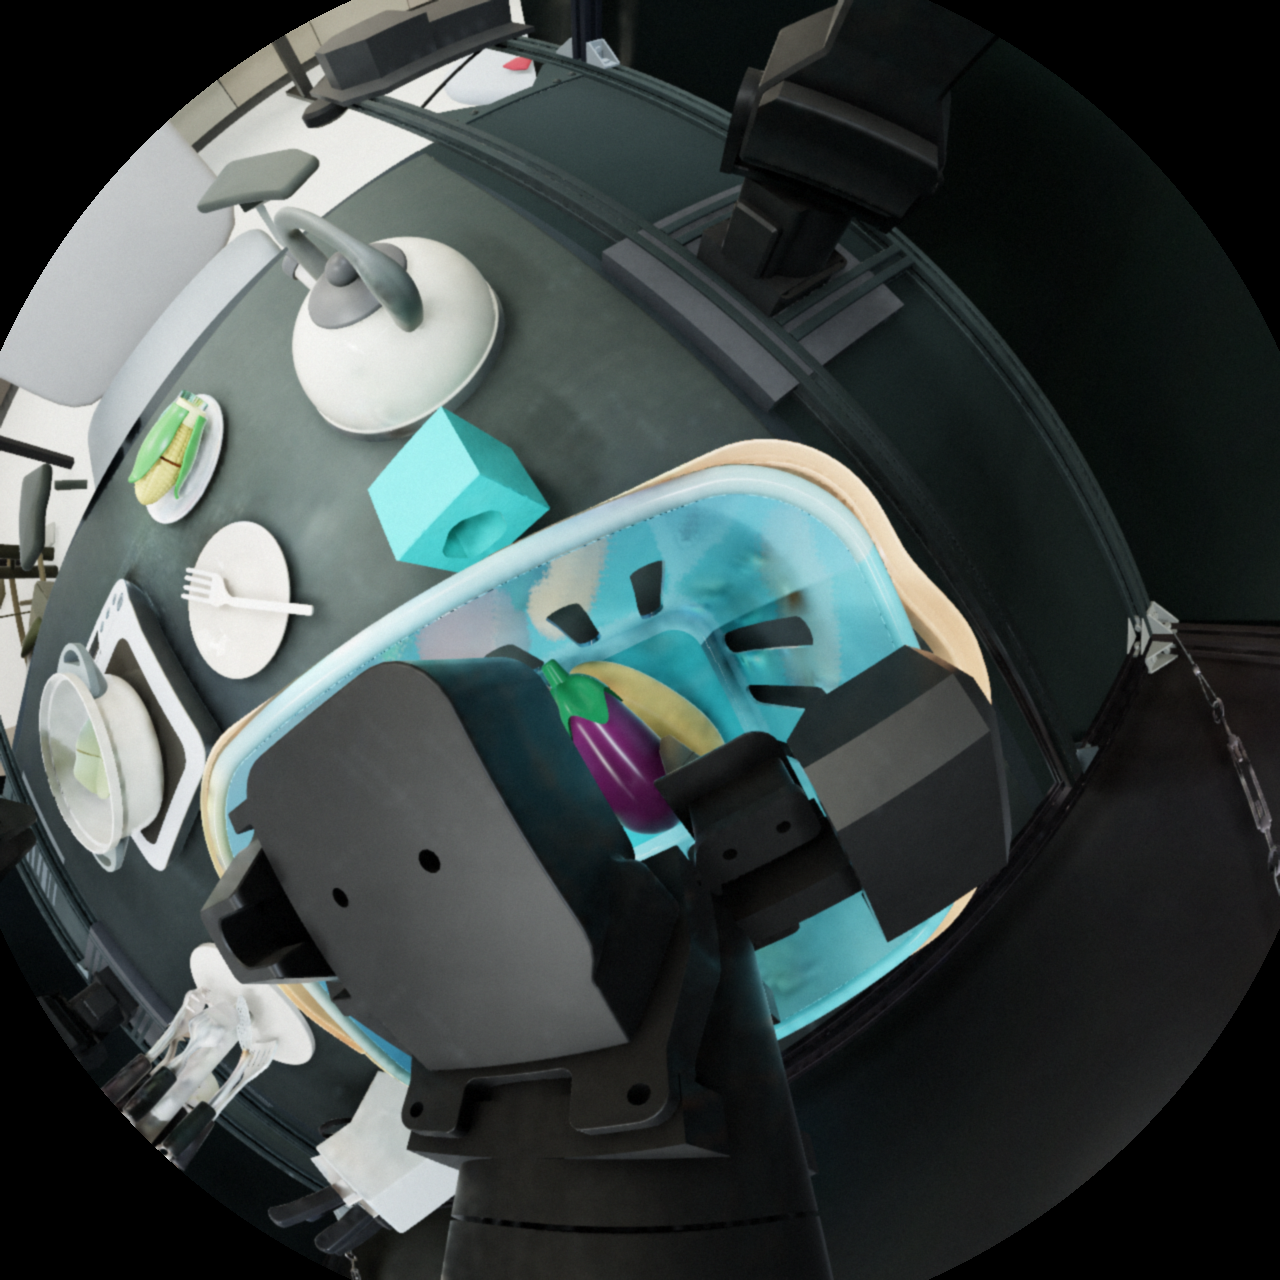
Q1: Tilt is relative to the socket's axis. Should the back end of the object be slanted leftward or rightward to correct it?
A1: It should be slanted leftward.
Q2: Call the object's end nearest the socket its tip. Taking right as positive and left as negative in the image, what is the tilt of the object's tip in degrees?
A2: -6°
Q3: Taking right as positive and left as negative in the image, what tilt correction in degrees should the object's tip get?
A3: 6°
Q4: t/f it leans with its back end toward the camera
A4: false
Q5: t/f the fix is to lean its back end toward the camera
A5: true
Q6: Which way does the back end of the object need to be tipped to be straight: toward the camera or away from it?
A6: The back end needs to be tipped toward the camera.
